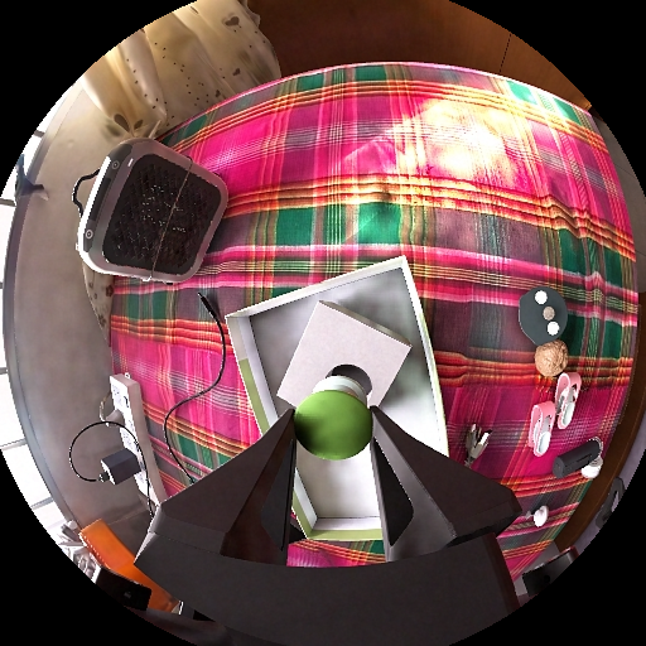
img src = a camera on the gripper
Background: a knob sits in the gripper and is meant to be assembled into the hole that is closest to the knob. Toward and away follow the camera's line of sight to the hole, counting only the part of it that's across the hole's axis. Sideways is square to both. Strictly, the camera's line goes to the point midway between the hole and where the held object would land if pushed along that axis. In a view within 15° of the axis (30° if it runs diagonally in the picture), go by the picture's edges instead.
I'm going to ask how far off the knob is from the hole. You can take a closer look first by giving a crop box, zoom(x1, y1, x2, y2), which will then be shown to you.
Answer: zoom(280, 330, 410, 460)
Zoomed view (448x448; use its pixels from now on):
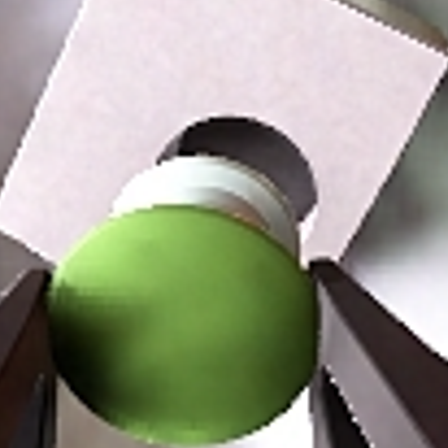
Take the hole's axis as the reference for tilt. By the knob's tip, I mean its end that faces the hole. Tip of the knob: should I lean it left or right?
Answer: Right.
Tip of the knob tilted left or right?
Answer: Left
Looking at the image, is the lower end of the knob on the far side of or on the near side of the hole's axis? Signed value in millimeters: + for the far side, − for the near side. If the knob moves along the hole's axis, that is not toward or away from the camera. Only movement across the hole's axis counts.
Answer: -2.4
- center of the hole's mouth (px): [232, 197]
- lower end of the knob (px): [203, 246]
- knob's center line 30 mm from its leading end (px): [180, 336]
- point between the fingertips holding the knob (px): [179, 299]
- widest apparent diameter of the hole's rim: 168 px
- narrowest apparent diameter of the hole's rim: 156 px
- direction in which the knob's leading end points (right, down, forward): [0.15, -0.07, 0.99]
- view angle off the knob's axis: 23.3°
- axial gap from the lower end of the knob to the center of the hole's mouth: 31.5 mm
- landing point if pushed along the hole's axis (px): [238, 188]
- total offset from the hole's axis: 2.4 mm
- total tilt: 7.6°
